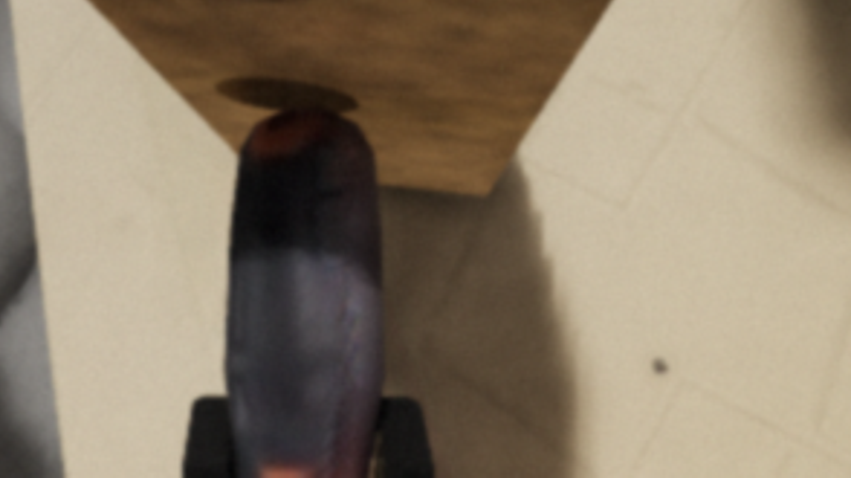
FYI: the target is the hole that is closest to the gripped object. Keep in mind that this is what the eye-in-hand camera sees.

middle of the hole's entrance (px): (286,97)
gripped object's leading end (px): (305,110)
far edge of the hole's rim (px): (285,112)
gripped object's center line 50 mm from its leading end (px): (307,389)
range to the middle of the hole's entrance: 18.8 cm
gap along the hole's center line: 5.2 mm
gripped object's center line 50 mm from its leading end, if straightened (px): (272,386)
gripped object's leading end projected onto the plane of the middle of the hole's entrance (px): (308,83)

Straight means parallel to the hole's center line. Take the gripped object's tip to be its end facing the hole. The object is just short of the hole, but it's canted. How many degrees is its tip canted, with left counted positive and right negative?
+7.2°

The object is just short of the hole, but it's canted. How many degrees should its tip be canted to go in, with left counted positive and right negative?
-7.2°

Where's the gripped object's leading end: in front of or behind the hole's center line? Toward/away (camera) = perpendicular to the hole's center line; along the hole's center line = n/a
in front
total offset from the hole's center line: 14.5 mm
